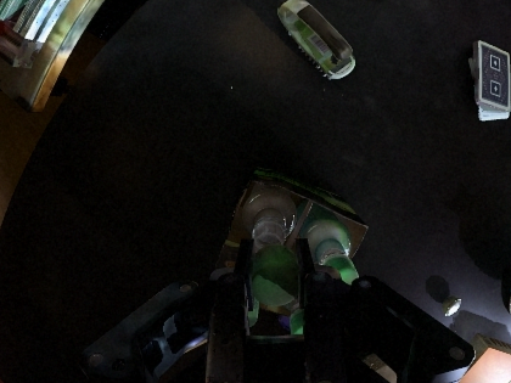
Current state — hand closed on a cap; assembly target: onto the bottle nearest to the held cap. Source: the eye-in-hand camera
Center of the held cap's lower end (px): (275, 263)
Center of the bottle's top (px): (268, 246)
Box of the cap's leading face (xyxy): [252, 243, 297, 282]
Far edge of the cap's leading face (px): (274, 282)
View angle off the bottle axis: 23 degrees
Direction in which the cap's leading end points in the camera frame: [0.00, -0.44, 0.90]
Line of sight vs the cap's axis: 31 degrees
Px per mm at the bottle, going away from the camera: 1.4
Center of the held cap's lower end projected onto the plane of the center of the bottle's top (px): (274, 243)

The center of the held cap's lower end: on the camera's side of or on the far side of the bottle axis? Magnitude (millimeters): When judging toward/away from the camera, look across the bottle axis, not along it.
2 mm to the camera's side

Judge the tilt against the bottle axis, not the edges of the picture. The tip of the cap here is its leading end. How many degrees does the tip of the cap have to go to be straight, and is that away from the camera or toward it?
4°, away from the camera
